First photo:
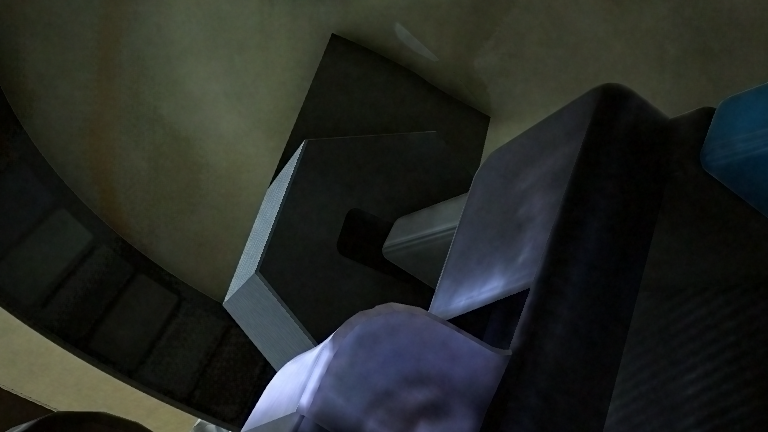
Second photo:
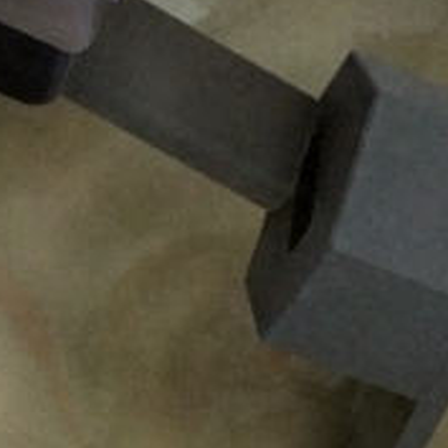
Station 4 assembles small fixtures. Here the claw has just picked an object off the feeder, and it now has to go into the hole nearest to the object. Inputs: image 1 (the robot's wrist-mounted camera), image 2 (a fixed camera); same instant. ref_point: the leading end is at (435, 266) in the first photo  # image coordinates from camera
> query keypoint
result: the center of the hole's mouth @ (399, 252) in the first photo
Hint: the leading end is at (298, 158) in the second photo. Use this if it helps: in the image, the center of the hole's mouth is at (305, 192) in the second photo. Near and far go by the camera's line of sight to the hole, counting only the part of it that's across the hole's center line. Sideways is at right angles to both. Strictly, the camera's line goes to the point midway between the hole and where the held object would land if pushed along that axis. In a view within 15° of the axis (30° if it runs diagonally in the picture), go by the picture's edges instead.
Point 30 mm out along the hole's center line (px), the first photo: (497, 189)
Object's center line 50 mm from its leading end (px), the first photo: (682, 212)
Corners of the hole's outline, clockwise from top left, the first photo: (349, 204), (461, 253), (448, 300), (333, 252)
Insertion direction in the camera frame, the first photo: [-0.36, 0.28, 0.89]
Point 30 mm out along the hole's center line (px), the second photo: (105, 113)
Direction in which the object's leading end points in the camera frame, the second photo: [0.86, 0.47, 0.20]
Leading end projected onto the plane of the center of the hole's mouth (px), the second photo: (310, 162)
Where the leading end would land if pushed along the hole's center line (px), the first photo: (430, 268)

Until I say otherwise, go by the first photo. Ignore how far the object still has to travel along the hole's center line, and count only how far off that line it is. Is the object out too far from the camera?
Yes

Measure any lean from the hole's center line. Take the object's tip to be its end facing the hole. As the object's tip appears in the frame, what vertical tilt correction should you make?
Tip tilted down

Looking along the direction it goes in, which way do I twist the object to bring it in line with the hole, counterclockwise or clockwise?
Twist it 7° counterclockwise.

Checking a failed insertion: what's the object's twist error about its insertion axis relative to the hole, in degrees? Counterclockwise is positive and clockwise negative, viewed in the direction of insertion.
-7°

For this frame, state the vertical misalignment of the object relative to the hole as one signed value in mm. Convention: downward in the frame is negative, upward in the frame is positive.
-4 mm

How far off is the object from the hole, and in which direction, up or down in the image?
4 mm down

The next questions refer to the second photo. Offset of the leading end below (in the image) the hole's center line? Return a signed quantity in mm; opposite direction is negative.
-4

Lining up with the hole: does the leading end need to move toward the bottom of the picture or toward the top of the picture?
Down
